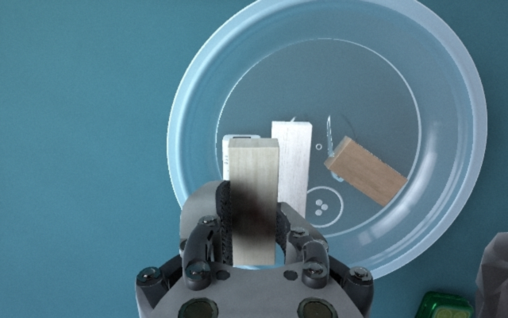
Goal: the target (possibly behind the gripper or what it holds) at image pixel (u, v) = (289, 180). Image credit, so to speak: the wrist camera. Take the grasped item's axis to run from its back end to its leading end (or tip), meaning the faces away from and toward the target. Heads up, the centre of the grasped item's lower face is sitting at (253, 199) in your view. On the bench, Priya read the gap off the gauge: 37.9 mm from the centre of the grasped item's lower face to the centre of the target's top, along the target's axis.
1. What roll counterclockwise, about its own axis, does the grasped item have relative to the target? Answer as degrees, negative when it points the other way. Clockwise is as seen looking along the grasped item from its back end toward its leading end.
1
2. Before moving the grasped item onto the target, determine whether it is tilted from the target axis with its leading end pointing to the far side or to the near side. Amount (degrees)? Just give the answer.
9° to the near side
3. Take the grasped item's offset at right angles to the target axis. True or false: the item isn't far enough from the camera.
True
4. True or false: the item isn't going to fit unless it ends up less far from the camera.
False
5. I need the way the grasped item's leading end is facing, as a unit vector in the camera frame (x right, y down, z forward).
[-0.01, -0.44, 0.90]
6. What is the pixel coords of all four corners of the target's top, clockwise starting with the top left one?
(272, 124), (313, 124), (304, 231), (268, 230)
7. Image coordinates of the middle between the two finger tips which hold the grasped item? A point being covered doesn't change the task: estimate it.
(253, 209)
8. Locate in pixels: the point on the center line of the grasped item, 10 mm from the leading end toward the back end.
(253, 208)
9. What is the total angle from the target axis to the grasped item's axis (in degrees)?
9
